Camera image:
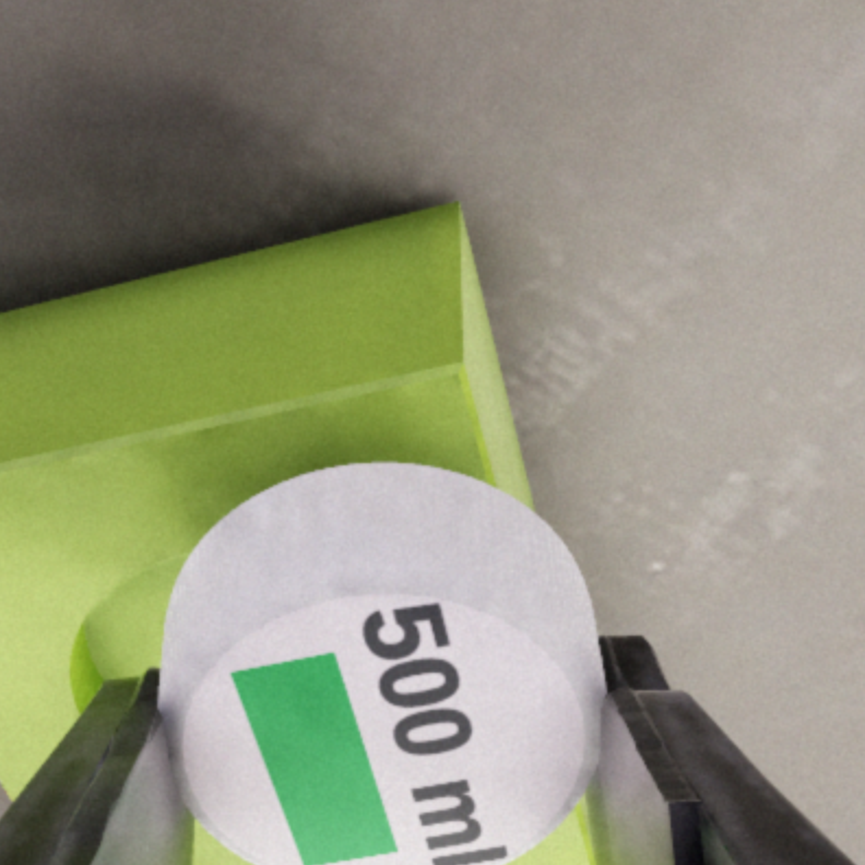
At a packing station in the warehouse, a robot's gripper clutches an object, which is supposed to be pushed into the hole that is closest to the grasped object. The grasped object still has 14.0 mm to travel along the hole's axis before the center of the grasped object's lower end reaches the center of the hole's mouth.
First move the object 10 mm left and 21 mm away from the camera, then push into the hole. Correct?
No. Tilt the object's tail end 3 degrees left and 5 degrees away from the camera, pivoting on its leading end. Then make that move, and slide it straight in.
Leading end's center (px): (378, 644)
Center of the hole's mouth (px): (259, 693)
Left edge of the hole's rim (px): (69, 677)
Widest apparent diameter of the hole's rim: 382 px
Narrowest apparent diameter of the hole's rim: 267 px
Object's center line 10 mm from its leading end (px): (382, 731)
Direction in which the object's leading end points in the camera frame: [0.01, -0.63, 0.78]
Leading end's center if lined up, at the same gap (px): (245, 808)
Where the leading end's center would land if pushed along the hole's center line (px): (382, 529)
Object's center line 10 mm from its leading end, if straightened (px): (374, 739)
